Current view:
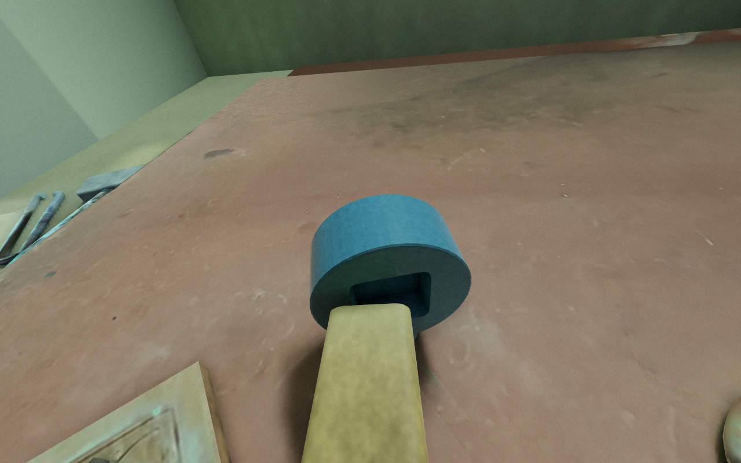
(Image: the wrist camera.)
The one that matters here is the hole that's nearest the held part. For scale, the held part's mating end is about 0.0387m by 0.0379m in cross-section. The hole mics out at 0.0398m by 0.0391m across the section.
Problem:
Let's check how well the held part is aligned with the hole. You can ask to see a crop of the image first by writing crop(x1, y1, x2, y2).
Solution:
crop(220, 193, 490, 463)
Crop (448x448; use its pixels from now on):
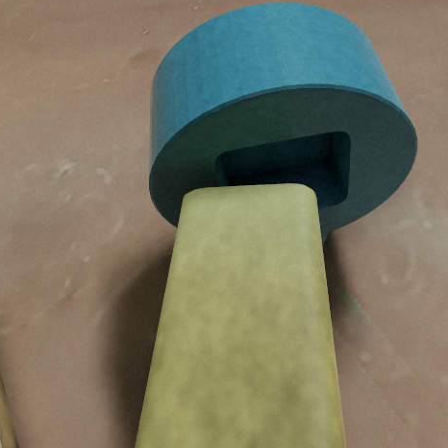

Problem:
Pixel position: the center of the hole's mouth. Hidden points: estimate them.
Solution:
[286, 180]

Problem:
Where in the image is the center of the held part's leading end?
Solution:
[255, 219]

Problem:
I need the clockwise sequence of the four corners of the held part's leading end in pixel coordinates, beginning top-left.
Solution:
[182, 185], [312, 178], [317, 248], [207, 252]

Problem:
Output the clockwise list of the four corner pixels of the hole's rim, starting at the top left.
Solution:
[211, 153], [351, 127], [348, 203], [231, 225]

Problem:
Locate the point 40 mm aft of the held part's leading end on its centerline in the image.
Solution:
[251, 372]

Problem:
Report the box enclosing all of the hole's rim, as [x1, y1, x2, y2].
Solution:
[211, 127, 351, 225]

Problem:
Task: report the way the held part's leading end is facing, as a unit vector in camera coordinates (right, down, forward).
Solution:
[0.03, -0.65, 0.76]

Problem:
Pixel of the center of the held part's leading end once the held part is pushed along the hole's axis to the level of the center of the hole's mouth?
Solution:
[251, 195]

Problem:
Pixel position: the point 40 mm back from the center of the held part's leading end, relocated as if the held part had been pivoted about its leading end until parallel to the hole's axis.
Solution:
[279, 372]

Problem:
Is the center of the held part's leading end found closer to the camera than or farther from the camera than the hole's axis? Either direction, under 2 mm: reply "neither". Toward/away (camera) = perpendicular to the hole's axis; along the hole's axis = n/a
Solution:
farther

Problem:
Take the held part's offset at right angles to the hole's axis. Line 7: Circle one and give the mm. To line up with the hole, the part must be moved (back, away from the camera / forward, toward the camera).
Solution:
Forward, toward the camera, 4 mm

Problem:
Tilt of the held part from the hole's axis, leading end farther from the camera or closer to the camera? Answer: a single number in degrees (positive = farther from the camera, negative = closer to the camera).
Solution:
4

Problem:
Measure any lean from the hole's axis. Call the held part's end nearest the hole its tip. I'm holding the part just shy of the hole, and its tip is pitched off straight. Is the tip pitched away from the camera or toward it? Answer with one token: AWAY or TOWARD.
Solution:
AWAY

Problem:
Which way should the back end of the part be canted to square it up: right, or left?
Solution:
It should be canted right.

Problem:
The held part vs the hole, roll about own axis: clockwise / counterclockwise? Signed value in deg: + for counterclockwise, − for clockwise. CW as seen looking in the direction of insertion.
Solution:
1
